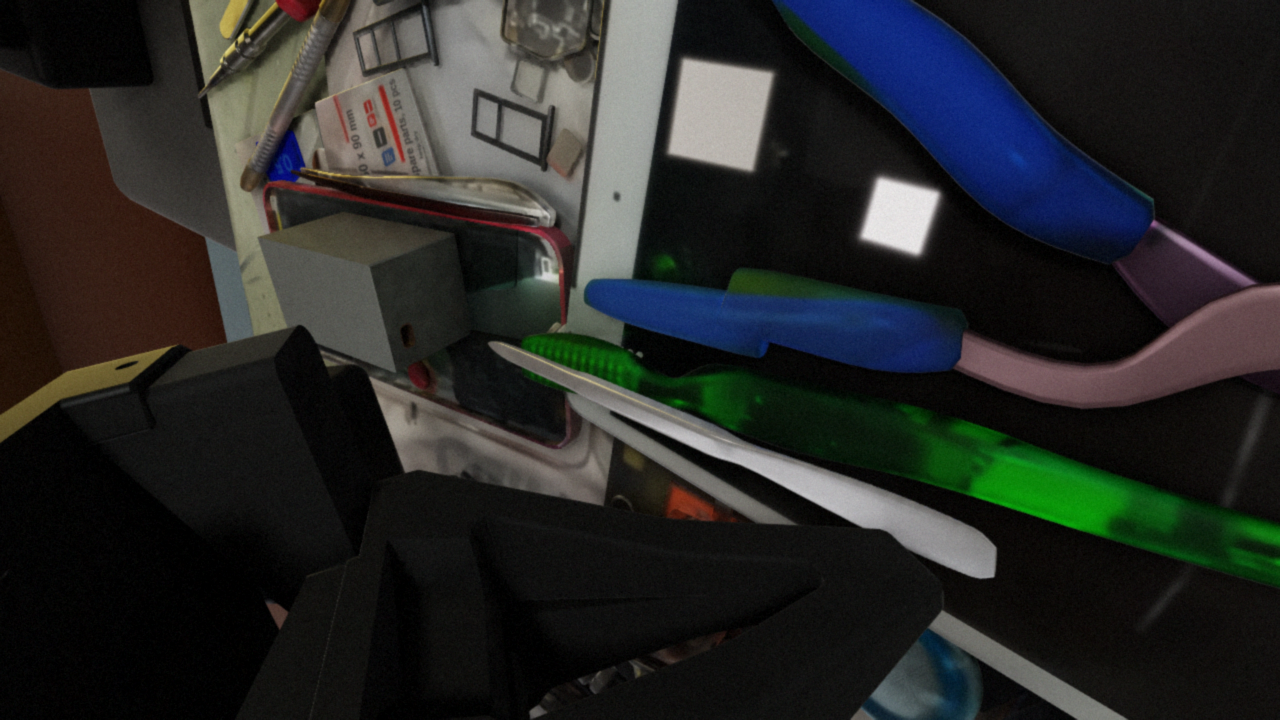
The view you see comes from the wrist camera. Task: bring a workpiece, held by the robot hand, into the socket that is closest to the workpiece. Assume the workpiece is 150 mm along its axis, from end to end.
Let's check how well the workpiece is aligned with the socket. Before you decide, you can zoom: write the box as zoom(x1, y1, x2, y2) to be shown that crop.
zoom(370, 200, 580, 410)
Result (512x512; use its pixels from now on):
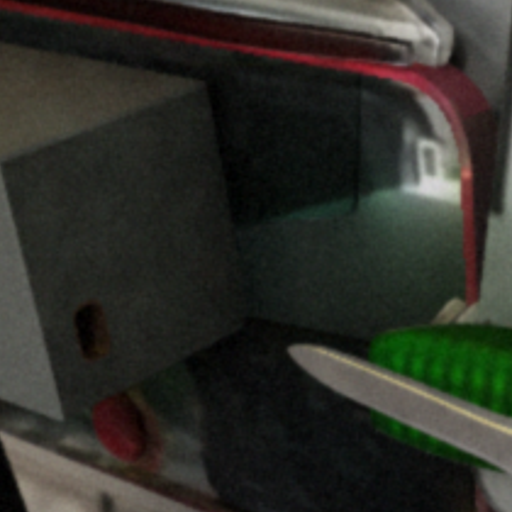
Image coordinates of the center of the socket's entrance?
(92, 331)
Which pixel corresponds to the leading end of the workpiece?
(289, 350)
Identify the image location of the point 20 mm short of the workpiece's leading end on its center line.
(368, 384)
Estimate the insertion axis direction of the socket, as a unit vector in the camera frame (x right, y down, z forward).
[-0.83, -0.23, 0.52]
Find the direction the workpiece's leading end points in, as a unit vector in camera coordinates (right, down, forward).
[-0.62, -0.21, 0.75]
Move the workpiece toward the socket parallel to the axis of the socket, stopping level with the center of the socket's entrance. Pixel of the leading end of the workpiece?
(127, 300)
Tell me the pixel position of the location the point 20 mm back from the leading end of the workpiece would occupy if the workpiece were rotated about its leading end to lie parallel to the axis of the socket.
(409, 387)
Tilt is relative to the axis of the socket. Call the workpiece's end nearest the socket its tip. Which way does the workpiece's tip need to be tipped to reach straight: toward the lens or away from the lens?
Toward the lens, by 18°.
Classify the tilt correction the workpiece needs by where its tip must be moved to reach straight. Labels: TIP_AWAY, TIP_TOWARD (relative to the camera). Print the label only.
TIP_TOWARD
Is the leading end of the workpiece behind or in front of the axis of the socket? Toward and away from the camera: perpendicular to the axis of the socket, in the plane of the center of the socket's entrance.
Behind
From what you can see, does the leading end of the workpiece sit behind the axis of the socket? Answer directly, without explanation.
Yes
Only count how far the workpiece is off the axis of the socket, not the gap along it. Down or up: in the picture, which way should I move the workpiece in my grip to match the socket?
down
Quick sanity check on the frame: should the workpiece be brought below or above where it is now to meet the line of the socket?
Below
